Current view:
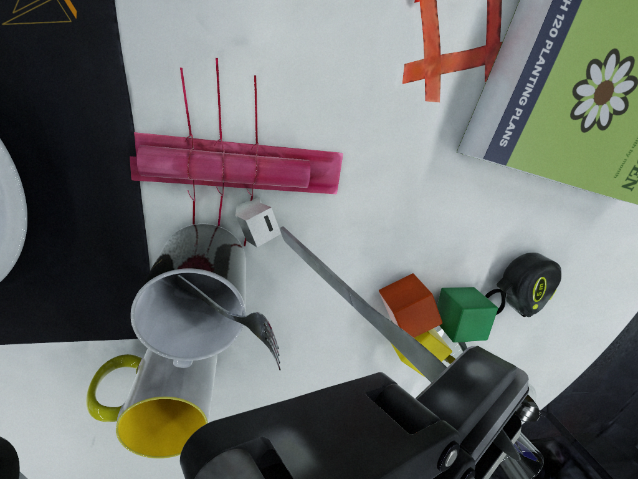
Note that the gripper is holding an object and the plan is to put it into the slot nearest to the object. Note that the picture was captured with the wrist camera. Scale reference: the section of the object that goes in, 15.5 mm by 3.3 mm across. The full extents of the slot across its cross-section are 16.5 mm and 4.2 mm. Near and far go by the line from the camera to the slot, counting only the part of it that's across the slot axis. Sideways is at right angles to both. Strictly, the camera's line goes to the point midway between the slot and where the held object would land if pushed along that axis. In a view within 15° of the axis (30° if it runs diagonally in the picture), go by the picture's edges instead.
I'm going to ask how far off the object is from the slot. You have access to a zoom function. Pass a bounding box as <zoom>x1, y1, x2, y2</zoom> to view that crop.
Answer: <zoom>240, 190, 340, 290</zoom>
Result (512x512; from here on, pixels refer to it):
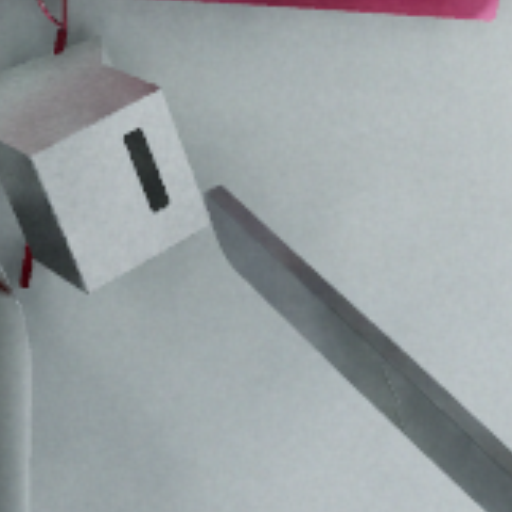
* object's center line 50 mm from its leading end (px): [342, 333]
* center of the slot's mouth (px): [147, 170]
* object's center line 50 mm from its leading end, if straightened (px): [386, 304]
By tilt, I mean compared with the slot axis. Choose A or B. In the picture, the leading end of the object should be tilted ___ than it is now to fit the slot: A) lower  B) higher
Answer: A
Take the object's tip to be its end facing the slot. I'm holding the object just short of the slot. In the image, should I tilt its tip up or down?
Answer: Down
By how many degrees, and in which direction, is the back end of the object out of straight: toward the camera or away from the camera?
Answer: 5.1°, toward the camera
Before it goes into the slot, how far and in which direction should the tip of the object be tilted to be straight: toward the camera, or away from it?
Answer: 5.1° toward the camera
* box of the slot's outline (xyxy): [121, 126, 171, 214]
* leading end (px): [219, 220]
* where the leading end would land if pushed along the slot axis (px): [138, 178]
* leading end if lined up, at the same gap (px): [229, 211]
